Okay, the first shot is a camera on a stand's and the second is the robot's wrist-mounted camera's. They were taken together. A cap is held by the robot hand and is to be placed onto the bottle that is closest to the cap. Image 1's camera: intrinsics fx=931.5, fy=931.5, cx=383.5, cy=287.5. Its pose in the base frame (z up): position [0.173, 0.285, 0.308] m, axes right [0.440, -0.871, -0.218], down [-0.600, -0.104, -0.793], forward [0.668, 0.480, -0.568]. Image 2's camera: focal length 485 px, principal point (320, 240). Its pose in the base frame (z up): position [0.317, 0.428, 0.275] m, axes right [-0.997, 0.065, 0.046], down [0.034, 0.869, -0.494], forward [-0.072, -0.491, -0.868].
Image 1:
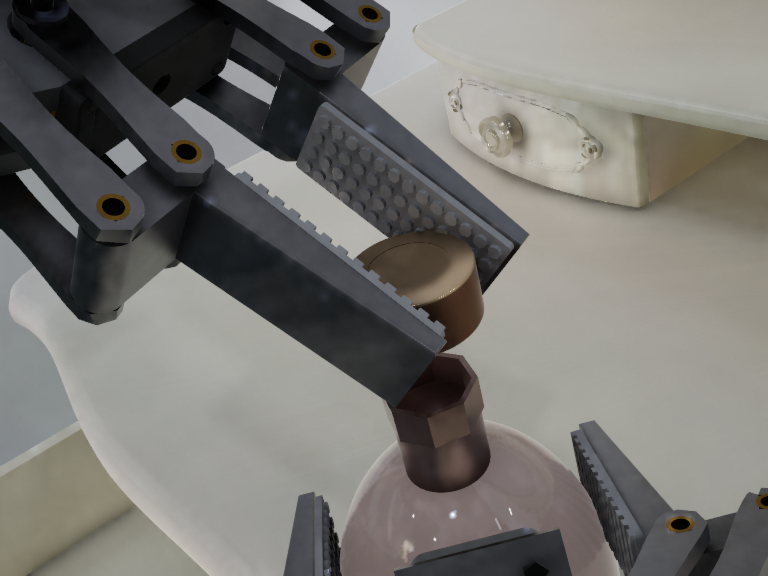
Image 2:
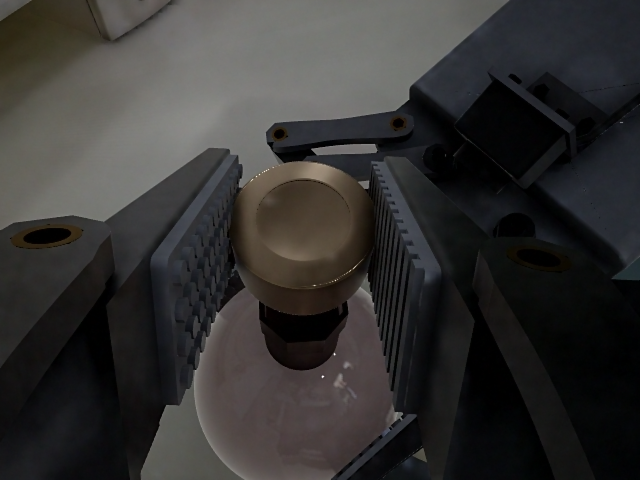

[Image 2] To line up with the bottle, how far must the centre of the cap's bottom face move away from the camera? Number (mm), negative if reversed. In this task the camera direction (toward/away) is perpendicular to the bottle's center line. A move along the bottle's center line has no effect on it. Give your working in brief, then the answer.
Image 2: lower end at (303, 253), bottle at (303, 298)
Image 1: lower end at (420, 318), bottle at (428, 383)
Let g be the gap along the axis, d the offset away from image 2's camera, and s the offset to the right in image 2
s ≈ -0.5 mm
In image 2 it looks 9.9 mm out along the axis: 0.39 g + 0.92 d = 9.9
In image 1 it looks 14.5 mm out along the axis: 0.76 g - 0.41 d - 0.51 s = 14.5
Solving: g = 20.0 mm, d = 2.3 mm
Final answer: -2.3
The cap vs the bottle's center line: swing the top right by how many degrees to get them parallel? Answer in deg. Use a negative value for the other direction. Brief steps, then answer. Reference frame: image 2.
Lower end at (303, 253)
10 mm back along its center line: (303, 230)
If it were straight, that would be at (303, 230)
The difference has a component of 0.5 px left
At about 4.96 px/mm, that's 0.5 / 4.96 = 0.1 mm
Its top leans asin(0.1 / 10) = 1° that way, so its lower end points right
Final answer: +1
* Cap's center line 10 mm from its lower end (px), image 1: (411, 282)
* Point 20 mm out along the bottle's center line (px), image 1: (411, 318)
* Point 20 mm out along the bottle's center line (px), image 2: (305, 263)
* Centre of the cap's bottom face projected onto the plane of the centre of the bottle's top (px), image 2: (301, 290)
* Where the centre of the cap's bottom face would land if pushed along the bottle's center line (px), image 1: (437, 383)
